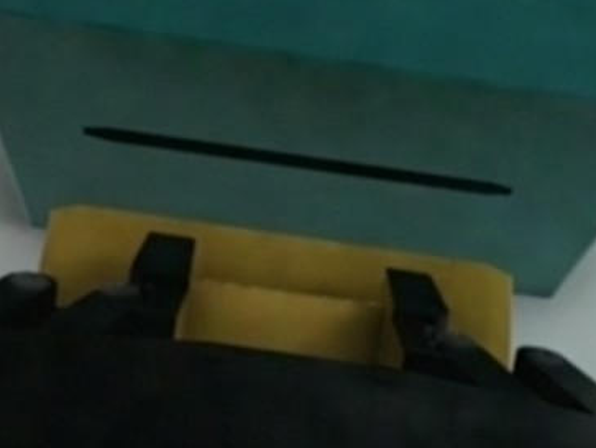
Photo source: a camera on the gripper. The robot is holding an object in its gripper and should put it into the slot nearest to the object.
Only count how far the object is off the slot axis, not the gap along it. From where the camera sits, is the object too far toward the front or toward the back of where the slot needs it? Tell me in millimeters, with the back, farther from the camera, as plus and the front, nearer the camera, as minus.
-7.4 mm

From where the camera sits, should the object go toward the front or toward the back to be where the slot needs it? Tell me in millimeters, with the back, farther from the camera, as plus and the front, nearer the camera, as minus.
+7.4 mm

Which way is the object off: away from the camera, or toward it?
toward

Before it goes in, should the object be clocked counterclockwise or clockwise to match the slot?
counterclockwise

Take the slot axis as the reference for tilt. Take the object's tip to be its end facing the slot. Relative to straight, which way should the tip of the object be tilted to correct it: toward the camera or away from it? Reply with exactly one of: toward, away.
toward

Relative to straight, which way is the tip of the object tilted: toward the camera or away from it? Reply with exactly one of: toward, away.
away
